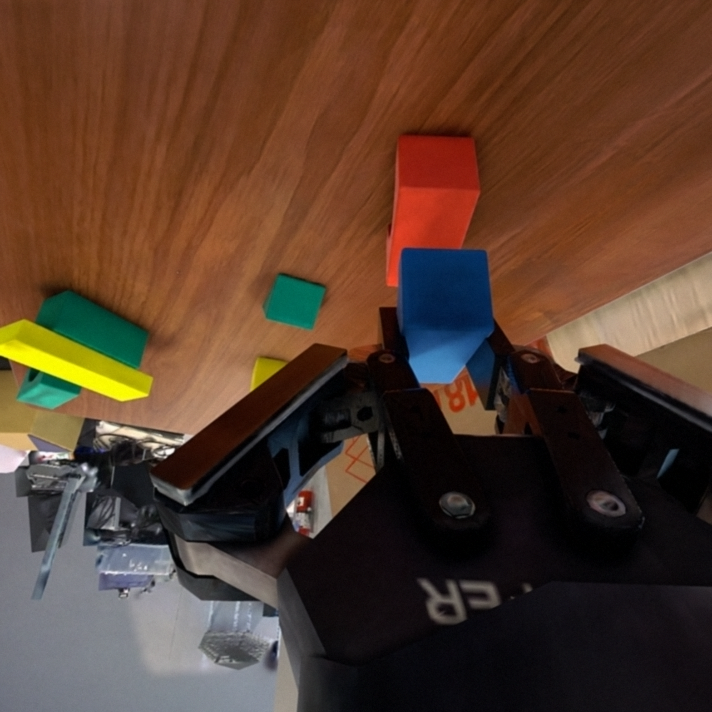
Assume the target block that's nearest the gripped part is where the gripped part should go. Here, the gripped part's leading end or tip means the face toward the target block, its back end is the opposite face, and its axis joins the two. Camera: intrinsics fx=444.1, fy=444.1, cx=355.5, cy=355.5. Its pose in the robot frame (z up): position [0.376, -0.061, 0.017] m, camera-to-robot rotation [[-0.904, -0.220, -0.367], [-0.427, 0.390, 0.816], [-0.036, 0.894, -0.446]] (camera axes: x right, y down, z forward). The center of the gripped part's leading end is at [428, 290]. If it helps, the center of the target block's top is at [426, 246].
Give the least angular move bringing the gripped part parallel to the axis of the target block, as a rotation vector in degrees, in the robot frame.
[6, 4, 0]
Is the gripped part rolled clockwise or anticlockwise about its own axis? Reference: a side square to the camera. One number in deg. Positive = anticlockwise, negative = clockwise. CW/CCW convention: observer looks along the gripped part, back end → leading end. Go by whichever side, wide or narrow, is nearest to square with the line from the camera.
-11
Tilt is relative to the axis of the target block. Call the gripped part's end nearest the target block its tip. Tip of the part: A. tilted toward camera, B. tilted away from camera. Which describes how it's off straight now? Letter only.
A
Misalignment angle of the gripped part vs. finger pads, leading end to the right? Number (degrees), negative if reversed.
1
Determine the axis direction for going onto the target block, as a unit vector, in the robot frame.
[0.00, 0.00, -1.00]
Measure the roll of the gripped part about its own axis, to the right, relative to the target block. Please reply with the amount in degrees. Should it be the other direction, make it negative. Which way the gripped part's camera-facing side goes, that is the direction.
1
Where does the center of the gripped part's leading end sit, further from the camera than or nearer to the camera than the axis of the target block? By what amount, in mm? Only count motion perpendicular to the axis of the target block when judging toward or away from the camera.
0.3 mm nearer
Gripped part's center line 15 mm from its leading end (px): [430, 325]
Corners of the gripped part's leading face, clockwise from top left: [401, 245], [487, 248], [448, 322], [385, 320]
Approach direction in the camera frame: [0.04, -0.89, 0.45]
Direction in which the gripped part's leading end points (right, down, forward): [0.02, -0.94, 0.34]
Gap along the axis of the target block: 22.4 mm
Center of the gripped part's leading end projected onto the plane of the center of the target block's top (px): [426, 245]
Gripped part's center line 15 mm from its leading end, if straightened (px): [430, 323]
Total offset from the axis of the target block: 0.3 mm
